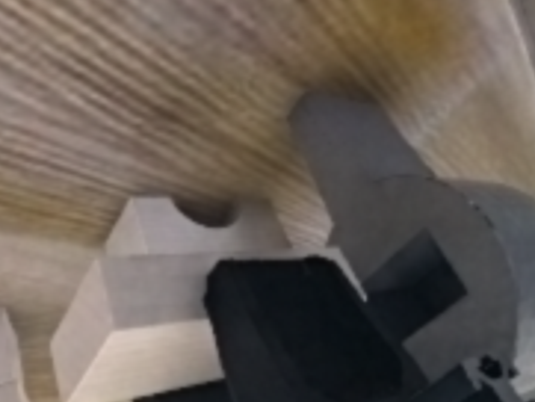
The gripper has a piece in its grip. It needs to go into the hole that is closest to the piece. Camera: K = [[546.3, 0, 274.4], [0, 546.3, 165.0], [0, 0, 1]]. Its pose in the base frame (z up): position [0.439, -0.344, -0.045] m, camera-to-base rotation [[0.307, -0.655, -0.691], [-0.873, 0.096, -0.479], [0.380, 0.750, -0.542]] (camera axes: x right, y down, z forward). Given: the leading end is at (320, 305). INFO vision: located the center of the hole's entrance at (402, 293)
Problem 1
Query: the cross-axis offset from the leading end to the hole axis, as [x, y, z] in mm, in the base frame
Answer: [4.4, -1.1, 2.1]
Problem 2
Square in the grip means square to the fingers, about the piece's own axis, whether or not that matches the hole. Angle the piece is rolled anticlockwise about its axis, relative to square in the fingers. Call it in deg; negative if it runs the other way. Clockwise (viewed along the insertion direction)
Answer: 0.8
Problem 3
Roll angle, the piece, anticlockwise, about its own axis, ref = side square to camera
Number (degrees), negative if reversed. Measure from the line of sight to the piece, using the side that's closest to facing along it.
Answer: 27.3
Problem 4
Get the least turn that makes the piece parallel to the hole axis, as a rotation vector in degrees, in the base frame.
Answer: [0, 0, 0]
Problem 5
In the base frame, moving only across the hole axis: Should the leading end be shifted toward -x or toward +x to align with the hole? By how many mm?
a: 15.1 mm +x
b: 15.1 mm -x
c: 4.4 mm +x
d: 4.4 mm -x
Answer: c
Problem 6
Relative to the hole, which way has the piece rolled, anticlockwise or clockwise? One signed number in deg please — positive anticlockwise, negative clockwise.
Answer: 2.7
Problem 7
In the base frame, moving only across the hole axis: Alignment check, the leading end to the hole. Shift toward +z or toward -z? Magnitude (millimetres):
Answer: +z, 2.1 mm
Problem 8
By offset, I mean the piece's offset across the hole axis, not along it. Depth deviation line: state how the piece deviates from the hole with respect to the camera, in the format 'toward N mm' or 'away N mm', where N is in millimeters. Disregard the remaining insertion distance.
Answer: away 5.0 mm
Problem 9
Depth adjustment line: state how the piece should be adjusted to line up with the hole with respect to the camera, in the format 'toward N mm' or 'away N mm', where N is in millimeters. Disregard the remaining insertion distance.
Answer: toward 5.0 mm
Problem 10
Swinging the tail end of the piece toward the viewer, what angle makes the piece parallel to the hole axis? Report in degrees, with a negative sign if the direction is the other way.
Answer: -0.2
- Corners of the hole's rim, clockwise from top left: (349, 294), (425, 226), (468, 293), (381, 357)
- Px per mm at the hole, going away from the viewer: 3.0
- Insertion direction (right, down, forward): [0.77, 0.06, 0.63]
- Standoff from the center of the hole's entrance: 26.4 mm
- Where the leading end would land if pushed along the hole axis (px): (388, 296)
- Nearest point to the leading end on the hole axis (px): (334, 303)
